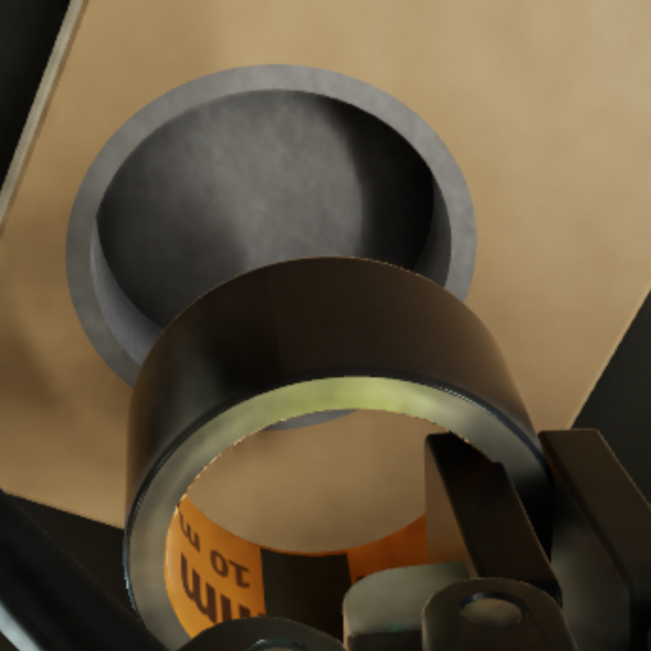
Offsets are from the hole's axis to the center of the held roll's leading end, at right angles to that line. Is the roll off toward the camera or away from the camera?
away from the camera

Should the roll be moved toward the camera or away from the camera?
toward the camera

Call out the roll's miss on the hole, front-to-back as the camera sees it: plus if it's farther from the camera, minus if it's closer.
+9.7 mm

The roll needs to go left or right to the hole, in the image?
Left

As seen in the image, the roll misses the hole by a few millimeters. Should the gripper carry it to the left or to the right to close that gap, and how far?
To the left, 3.1 mm

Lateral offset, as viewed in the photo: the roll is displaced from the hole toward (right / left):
Right
